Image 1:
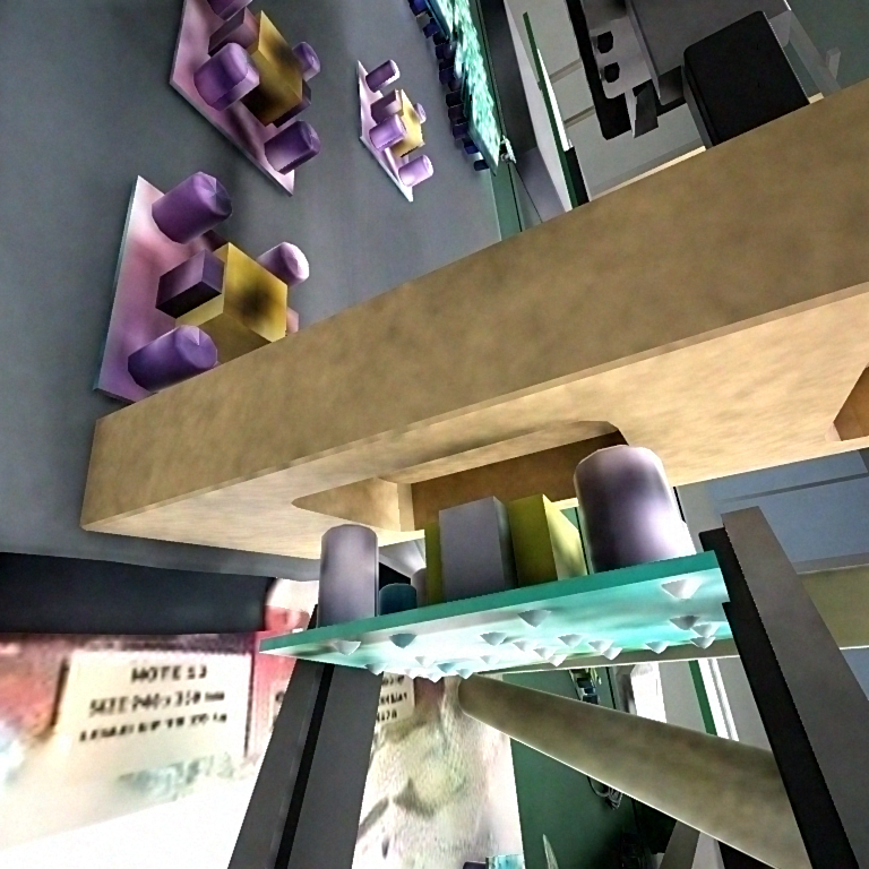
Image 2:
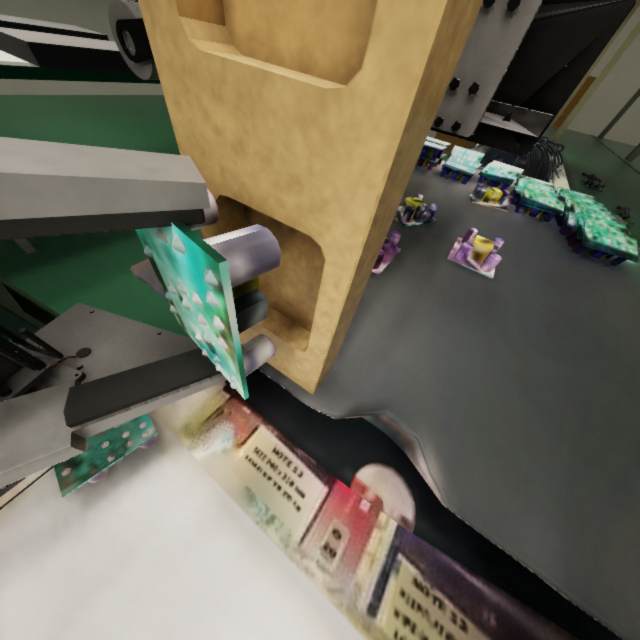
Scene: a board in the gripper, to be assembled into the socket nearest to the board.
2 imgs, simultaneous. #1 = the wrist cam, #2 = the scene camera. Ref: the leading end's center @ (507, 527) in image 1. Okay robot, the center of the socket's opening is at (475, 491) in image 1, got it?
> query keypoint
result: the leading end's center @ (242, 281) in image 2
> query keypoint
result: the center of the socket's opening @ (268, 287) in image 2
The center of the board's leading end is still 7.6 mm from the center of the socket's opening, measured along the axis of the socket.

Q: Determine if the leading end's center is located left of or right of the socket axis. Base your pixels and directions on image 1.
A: Right

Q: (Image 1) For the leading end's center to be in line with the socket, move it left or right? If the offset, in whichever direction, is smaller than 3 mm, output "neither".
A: Left
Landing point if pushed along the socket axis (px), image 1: (499, 479)
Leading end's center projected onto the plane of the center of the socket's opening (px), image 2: (259, 270)

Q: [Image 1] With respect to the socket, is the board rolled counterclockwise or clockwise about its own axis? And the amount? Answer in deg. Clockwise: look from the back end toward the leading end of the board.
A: 0 degrees
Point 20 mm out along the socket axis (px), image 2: (221, 323)

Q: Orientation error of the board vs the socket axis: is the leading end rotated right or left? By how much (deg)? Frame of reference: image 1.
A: Right, 1 degree
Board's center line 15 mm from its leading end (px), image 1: (521, 631)
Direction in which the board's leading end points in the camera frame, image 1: [-0.06, -0.85, 0.53]

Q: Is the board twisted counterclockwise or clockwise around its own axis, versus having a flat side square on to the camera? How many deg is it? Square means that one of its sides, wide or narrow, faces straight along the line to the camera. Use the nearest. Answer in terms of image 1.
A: Counterclockwise, 19 degrees
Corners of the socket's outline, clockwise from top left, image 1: (275, 502), (611, 411), (651, 481), (404, 533)
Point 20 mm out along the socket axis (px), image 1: (492, 618)

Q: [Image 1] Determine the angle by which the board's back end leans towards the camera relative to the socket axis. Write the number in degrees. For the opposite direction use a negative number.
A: 10

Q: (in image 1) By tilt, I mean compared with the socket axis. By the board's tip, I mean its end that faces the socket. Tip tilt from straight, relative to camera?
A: 10° away from the camera.
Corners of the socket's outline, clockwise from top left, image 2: (211, 187), (328, 245), (306, 355), (236, 309)

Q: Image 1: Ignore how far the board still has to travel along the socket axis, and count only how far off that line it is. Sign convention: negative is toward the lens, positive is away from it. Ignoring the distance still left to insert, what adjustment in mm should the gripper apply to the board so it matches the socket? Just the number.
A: 5.1

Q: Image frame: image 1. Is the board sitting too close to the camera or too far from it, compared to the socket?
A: Too close
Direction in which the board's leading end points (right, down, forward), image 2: [0.66, -0.48, 0.58]
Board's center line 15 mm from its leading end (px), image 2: (194, 303)
